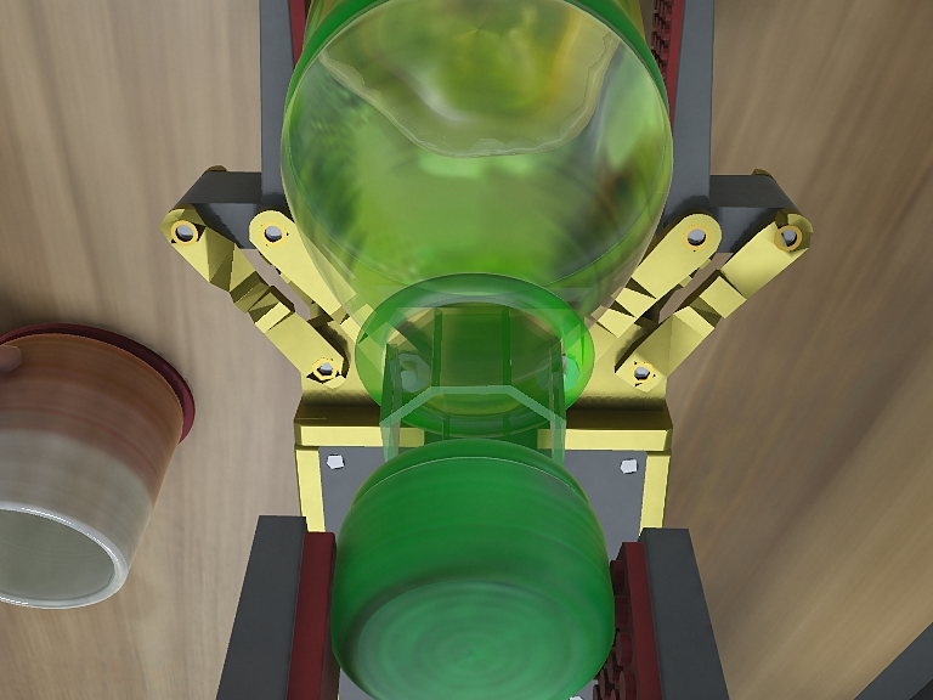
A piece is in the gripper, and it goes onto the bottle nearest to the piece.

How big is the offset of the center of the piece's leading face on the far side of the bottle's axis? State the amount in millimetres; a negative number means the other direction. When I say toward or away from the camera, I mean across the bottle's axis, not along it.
-2.2
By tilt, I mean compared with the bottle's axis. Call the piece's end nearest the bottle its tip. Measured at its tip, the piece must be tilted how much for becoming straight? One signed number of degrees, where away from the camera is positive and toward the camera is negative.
-10°
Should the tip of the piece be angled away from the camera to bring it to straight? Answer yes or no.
no
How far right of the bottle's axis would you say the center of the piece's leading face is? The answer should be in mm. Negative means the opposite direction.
-0.3
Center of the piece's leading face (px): (470, 527)
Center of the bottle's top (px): (473, 445)
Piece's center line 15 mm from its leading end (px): (471, 636)
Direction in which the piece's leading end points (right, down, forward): [-0.01, -0.60, 0.80]
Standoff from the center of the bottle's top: 13.4 mm
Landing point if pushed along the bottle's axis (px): (471, 434)
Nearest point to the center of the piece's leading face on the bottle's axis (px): (472, 538)
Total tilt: 10°
